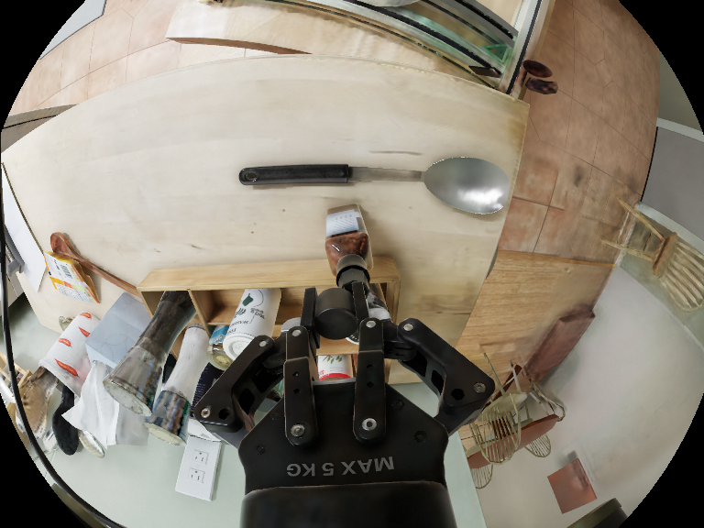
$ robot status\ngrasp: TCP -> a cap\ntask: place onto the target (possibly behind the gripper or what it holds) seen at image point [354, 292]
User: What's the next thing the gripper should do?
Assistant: Shift the cap 13.4 mm right and 2.9 mm away from the camera. Then slide it straight on.

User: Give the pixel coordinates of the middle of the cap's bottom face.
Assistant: (335, 303)

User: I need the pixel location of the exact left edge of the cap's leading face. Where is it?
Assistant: (315, 305)

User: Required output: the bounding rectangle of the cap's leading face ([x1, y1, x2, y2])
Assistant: [315, 287, 355, 318]

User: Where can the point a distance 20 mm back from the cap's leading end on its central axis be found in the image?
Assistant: (336, 324)

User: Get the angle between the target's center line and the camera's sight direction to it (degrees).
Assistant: 36.7 degrees

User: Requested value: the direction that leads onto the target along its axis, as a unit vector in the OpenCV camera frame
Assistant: [-0.07, -0.50, 0.86]

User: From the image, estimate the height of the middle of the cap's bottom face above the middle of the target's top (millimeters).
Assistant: 14.2 mm

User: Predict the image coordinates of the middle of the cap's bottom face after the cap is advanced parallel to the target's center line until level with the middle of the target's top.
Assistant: (335, 291)

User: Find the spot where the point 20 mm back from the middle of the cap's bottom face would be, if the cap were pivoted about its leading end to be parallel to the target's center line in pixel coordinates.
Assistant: (336, 324)
